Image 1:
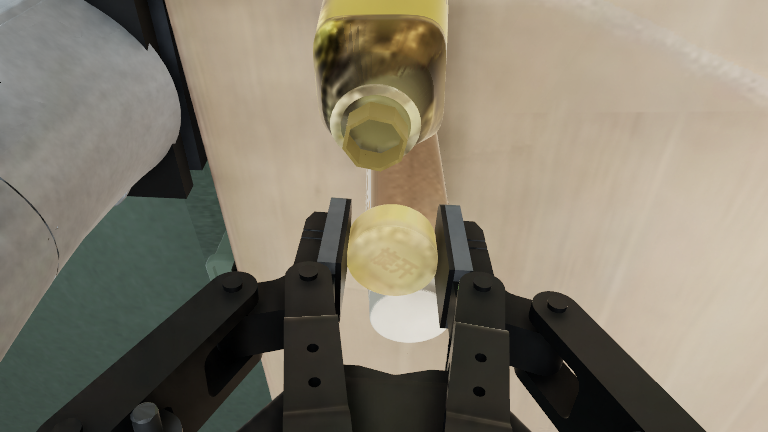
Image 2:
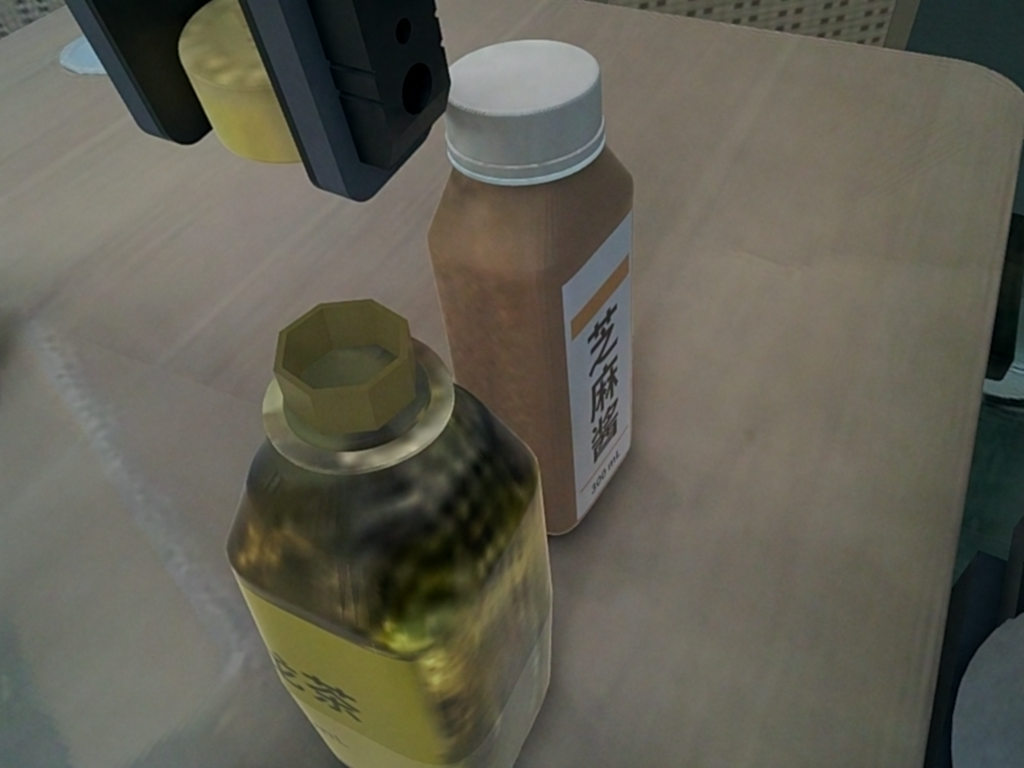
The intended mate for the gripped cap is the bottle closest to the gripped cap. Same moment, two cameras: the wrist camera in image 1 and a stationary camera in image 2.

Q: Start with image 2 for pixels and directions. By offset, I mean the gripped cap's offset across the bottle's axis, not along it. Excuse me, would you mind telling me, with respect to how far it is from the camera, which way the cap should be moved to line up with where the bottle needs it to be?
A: Nearer the camera
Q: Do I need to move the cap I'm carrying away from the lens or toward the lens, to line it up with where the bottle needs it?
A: I need to move it toward the lens.
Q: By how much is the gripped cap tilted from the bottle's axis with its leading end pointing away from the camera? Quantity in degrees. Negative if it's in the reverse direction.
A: 4.2
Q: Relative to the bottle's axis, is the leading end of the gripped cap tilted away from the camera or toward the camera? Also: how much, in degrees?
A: away, 4.2 degrees
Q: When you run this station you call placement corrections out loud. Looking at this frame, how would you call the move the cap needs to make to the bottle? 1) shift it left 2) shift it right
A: 1
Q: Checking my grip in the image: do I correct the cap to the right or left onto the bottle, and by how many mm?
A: Left, 5 mm
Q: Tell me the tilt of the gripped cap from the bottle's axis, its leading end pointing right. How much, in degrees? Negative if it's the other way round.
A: 4.6
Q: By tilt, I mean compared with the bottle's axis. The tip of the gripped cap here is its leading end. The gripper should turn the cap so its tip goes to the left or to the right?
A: So the tip goes to the left.
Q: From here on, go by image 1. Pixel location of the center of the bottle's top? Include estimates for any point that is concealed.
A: [374, 144]
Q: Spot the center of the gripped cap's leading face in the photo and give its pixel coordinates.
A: [391, 238]
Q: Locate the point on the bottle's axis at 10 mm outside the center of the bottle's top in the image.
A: [373, 160]
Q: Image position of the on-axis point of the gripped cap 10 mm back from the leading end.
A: [390, 256]
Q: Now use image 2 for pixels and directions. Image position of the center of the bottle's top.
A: [342, 344]
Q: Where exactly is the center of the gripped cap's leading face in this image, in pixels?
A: [309, 108]
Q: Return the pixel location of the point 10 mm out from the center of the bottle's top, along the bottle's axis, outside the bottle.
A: [330, 301]
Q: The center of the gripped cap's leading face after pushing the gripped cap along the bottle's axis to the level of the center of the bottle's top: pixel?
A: [352, 284]
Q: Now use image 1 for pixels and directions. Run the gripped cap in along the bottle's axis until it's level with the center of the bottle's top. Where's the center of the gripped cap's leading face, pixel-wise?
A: [394, 176]
